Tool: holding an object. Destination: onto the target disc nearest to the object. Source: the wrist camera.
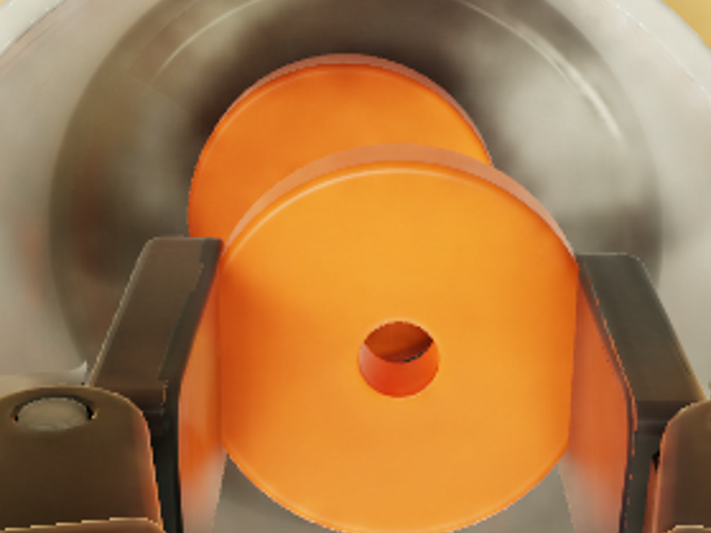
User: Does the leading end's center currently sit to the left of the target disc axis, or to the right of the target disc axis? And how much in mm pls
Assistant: 6.1 mm right

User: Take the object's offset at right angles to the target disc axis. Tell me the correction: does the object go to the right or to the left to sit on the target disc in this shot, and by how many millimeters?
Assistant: To the left, 6.1 millimeters

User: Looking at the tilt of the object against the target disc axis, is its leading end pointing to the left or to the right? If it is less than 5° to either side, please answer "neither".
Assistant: neither

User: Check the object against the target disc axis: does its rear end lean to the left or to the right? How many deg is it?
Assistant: 0.4° right

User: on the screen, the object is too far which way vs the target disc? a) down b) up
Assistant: a

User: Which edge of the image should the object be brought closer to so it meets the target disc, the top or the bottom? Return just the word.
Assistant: top
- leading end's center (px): x=398, y=327
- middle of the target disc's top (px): x=346, y=223
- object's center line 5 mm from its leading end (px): x=398, y=343
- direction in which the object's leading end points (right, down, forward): [-0.08, -0.31, 0.95]
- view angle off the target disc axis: 13.2°

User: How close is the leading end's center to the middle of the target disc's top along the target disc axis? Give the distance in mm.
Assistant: Can't tell exactly from nearly end-on: roughly 30 to 50 mm. A look from the side would help.
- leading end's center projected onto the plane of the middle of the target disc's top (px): x=399, y=245
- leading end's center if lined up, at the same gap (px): x=334, y=301
